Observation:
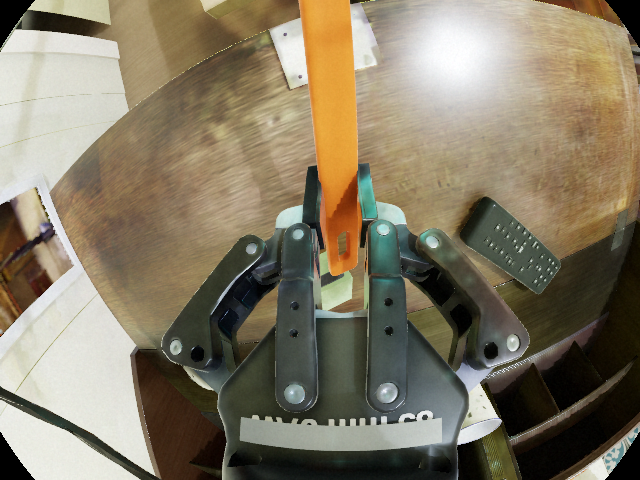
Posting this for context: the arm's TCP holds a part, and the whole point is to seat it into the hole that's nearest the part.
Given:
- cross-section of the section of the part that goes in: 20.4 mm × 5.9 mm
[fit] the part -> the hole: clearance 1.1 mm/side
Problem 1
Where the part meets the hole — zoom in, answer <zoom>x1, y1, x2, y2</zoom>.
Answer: <zoom>280, 200, 420, 340</zoom>
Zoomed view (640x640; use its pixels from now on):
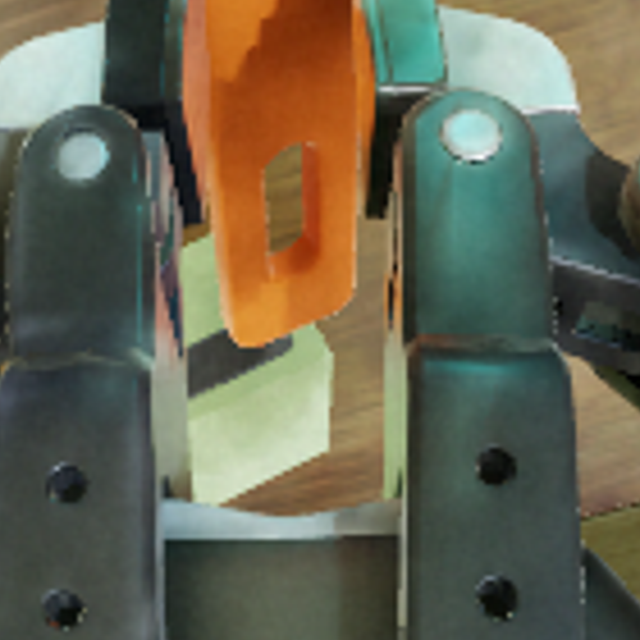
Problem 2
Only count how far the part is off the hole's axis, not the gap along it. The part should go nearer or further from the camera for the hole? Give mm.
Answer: Further, 7 mm.
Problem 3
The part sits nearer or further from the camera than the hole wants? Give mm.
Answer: Nearer, 7 mm.
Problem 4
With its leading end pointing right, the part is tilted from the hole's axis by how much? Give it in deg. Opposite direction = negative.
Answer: 0
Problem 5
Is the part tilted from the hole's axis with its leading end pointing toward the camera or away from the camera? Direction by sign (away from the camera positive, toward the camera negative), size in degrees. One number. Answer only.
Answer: -8
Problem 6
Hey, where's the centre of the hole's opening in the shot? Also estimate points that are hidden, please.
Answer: (217, 359)
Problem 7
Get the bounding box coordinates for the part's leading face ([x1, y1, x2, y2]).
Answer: [227, 281, 352, 357]
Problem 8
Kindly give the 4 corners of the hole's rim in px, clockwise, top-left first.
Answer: (149, 368), (263, 313), (285, 349), (169, 405)
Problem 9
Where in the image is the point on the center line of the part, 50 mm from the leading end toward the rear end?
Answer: (277, 78)
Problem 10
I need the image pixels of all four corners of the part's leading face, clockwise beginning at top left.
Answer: (227, 328), (333, 281), (352, 308), (244, 357)
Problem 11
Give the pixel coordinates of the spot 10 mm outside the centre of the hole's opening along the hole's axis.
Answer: (213, 334)
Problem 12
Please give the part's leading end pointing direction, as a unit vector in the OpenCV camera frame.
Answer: [0.10, 0.66, 0.75]
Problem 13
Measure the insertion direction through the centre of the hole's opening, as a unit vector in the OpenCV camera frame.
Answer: [0.09, 0.55, 0.83]
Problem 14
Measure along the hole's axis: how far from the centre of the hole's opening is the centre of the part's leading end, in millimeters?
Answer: 27 mm
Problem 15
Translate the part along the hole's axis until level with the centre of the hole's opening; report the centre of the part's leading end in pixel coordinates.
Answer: (292, 389)
